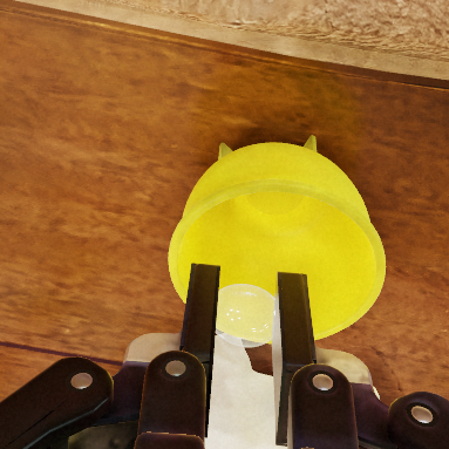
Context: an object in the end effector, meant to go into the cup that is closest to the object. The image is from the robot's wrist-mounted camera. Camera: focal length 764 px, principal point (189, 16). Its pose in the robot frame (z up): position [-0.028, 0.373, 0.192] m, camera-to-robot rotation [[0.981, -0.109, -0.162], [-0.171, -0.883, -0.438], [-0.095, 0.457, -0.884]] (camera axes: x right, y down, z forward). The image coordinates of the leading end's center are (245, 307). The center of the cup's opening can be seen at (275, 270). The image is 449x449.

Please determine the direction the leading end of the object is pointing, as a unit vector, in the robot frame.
[-0.02, -0.05, -1.00]

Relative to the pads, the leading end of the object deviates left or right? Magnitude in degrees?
0°

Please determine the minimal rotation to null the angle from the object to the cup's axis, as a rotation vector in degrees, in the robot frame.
[3, -1, 0]

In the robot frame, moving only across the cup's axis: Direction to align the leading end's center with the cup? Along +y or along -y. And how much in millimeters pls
-y, 1 mm

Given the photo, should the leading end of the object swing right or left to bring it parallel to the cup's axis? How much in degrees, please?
right, 1°

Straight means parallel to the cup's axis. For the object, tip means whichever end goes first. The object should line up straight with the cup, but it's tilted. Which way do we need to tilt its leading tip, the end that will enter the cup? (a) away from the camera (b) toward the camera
b

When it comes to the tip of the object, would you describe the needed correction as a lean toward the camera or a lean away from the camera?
Toward

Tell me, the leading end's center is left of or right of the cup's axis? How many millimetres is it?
left, 8 mm

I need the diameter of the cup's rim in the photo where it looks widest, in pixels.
199 px

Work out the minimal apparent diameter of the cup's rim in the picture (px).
146 px

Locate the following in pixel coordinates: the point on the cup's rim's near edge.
(277, 192)

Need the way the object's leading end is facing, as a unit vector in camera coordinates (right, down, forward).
[0.09, -0.41, 0.91]

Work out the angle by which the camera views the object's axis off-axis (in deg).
45°

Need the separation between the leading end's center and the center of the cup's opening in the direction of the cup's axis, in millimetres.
14 mm

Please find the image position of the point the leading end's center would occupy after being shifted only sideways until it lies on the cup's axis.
(275, 309)

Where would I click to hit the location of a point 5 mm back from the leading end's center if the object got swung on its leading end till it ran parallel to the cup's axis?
(244, 322)

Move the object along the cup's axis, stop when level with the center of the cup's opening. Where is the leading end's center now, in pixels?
(246, 268)
